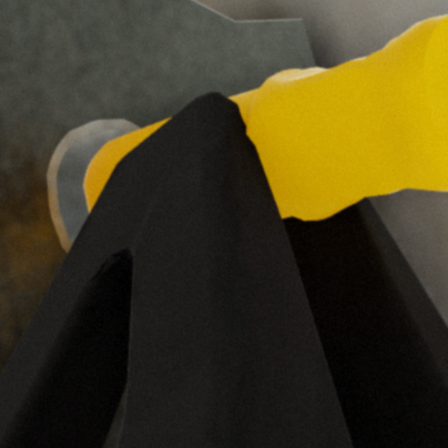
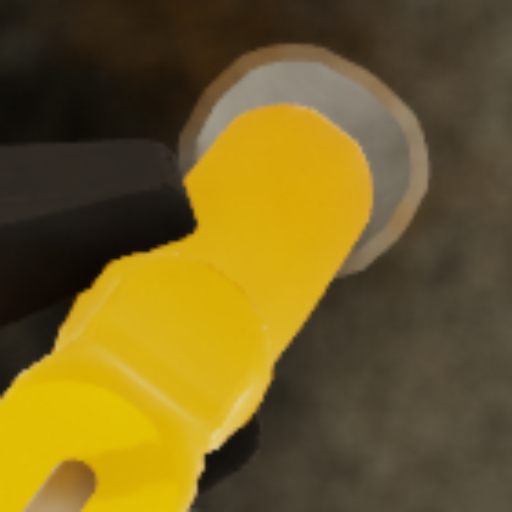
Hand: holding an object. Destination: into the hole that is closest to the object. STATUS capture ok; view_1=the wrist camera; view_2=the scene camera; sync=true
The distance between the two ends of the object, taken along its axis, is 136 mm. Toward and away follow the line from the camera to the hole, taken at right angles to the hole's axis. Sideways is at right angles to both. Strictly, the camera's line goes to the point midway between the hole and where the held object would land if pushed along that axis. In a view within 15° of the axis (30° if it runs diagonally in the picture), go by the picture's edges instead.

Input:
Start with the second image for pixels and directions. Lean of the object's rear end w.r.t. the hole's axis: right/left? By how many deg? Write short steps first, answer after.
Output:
Leading end at (295, 175)
50 mm back along its center line: (82, 472)
If it were straight, that would be at (134, 502)
The difference has a component of 60.0 px left
At about 17.56 px/mm, that's 60.0 / 17.56 = 3.4 mm
Its rear end leans asin(3.4 / 50) = 4° that way, so its leading end points right
Answer: 4 deg left
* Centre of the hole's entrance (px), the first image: (112, 193)
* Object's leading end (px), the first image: (122, 192)
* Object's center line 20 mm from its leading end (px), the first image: (231, 162)
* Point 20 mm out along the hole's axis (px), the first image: (229, 158)
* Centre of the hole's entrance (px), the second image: (303, 162)
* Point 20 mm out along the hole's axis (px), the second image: (243, 283)
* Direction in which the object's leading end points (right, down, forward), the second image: [0.16, -0.33, 0.93]
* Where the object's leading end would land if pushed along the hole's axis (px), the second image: (301, 165)
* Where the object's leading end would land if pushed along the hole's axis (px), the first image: (112, 195)
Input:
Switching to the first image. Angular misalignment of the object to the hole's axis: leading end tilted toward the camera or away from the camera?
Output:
Away
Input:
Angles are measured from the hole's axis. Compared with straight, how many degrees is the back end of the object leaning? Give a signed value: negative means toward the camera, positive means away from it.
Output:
-4°
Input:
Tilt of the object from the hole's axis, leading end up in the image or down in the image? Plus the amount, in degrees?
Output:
0 deg
